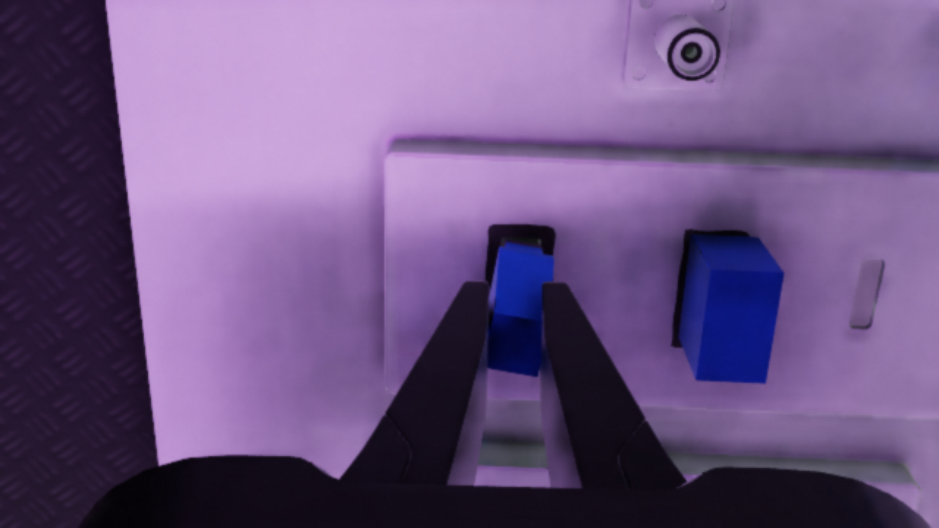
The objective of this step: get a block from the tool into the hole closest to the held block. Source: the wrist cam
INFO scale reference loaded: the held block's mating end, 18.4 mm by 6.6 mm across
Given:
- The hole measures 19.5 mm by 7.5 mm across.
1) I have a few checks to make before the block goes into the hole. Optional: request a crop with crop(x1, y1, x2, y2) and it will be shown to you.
crop(360, 190, 610, 440)
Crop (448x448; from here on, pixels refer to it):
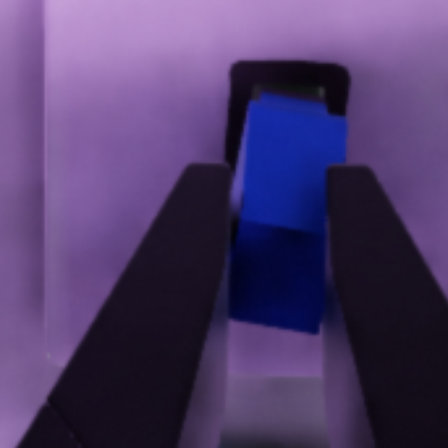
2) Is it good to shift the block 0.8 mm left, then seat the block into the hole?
No. That move goes the wrong way. Tilt the block's rear end 4° away from the camera, pivoting on its leading end. Roll it 8° counterclockwise, as seen from its rear end. Move the block 0.8 mm right. Then slide it straight in.
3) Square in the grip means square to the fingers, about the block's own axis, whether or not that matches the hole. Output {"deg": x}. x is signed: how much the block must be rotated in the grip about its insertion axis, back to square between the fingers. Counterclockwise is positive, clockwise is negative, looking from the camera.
{"deg": 10}
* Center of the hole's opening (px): [284, 171]
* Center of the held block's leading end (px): [276, 175]
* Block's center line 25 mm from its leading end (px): [279, 273]
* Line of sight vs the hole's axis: 24°
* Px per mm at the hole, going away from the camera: 8.8
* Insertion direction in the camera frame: [0.03, -0.39, 0.92]
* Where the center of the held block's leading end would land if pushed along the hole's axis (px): [276, 168]
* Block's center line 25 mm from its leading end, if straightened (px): [278, 290]
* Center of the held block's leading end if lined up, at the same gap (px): [284, 178]
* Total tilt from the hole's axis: 4°
